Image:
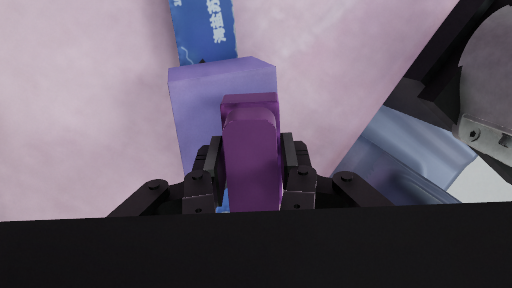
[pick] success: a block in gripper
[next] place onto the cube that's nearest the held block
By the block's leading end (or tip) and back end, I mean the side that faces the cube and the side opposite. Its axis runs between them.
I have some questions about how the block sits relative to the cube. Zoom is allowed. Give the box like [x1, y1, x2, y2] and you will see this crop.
[110, 0, 380, 270]
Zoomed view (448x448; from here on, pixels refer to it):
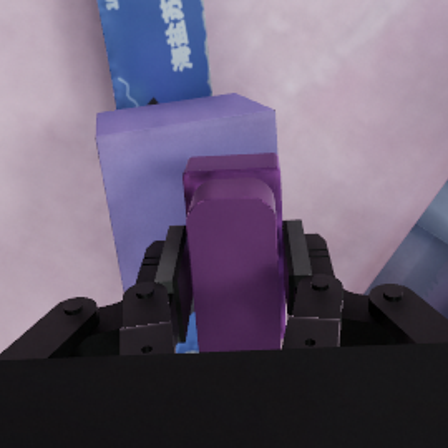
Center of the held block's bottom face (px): (238, 239)
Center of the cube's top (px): (199, 208)
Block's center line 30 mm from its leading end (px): (236, 277)
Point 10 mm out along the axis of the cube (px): (203, 215)
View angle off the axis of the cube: 19°
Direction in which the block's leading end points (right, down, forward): [0.02, -0.39, 0.92]
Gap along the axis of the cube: 30 mm
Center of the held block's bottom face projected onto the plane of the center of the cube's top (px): (221, 215)
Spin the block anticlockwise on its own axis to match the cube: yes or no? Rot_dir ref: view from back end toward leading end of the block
Yes
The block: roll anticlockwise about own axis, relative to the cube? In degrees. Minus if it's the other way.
-2
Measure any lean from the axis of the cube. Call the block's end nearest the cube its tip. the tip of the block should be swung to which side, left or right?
left
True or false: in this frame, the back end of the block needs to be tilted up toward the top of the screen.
True
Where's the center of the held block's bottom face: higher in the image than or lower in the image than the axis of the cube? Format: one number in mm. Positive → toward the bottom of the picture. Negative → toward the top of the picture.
+4
